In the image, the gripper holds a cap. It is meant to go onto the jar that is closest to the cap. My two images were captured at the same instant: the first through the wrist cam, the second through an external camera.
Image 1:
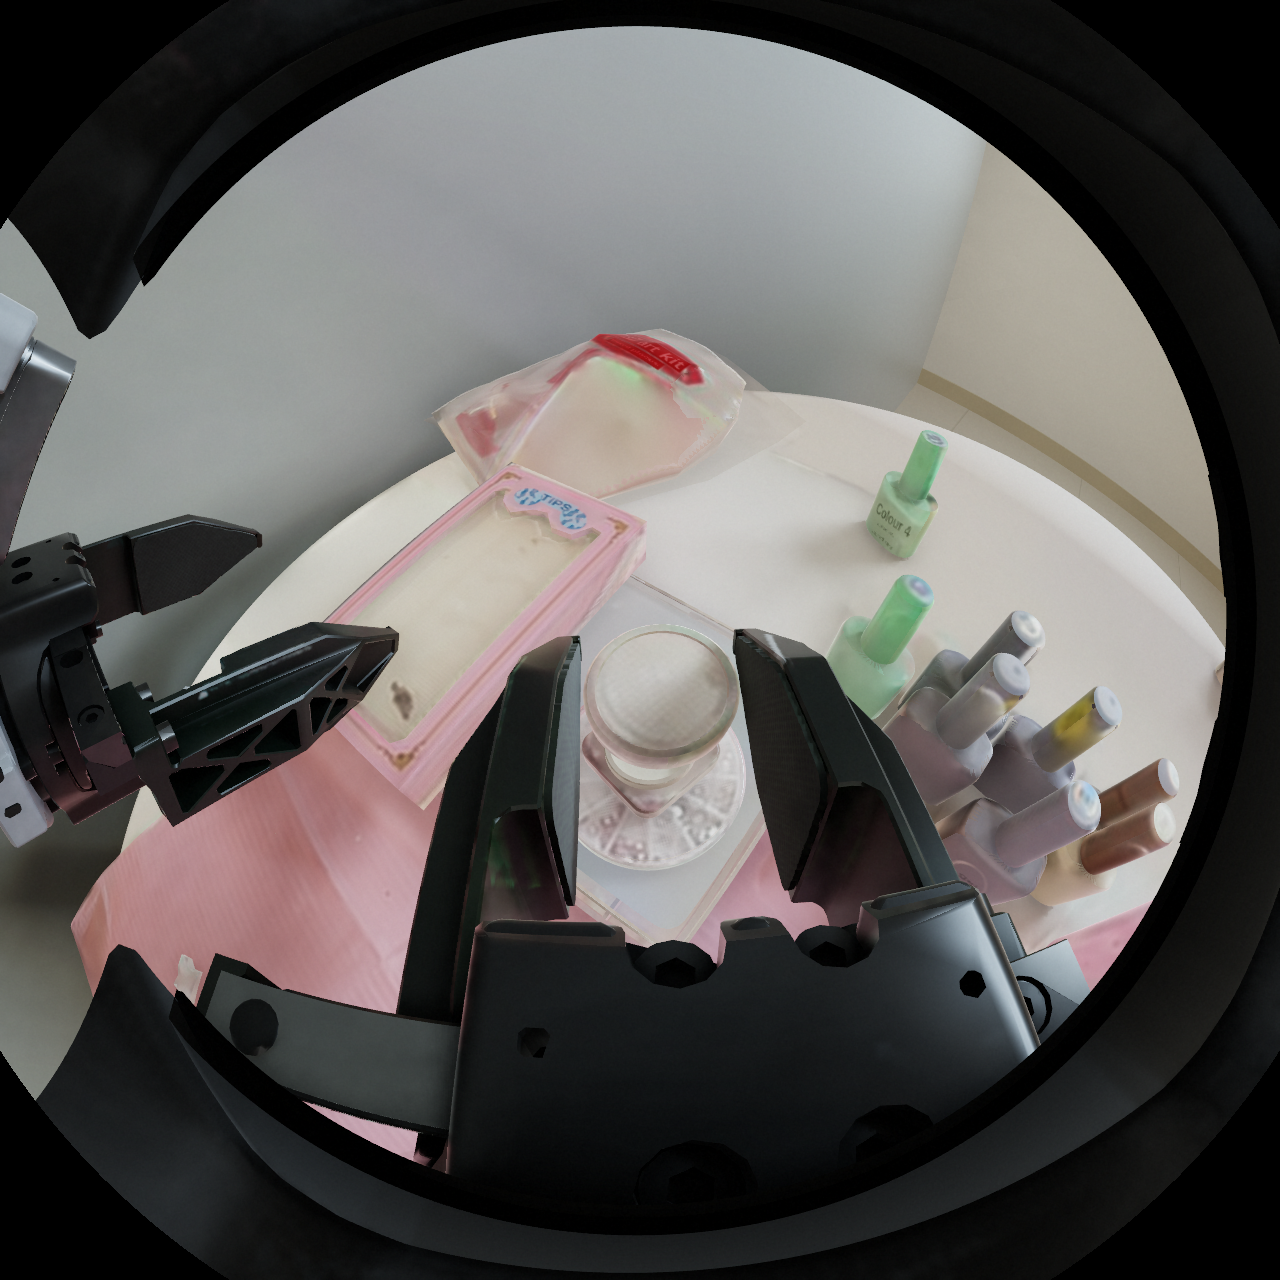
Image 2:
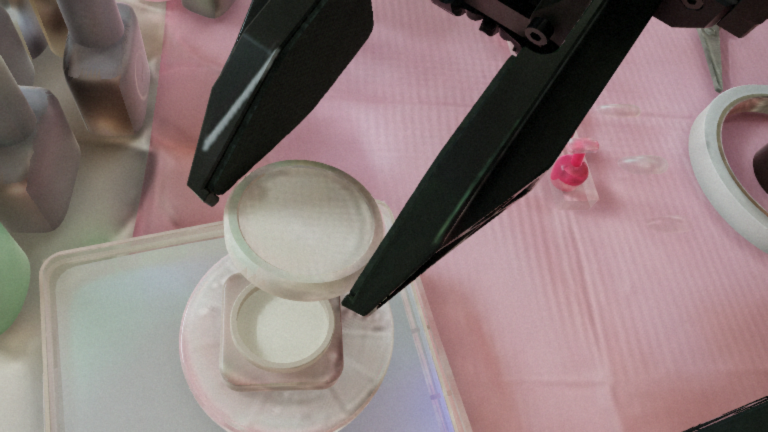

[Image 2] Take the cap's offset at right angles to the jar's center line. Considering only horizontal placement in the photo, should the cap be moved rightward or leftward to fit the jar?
It should be moved leftward.
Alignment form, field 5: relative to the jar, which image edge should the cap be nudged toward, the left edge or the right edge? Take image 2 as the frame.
Left edge
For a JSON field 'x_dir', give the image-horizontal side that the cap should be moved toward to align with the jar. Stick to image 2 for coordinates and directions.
left
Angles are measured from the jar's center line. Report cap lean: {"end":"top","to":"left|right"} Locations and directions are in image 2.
{"end":"top","to":"right"}
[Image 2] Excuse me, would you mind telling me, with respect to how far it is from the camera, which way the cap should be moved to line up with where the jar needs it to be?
Nearer the camera
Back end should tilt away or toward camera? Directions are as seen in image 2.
toward
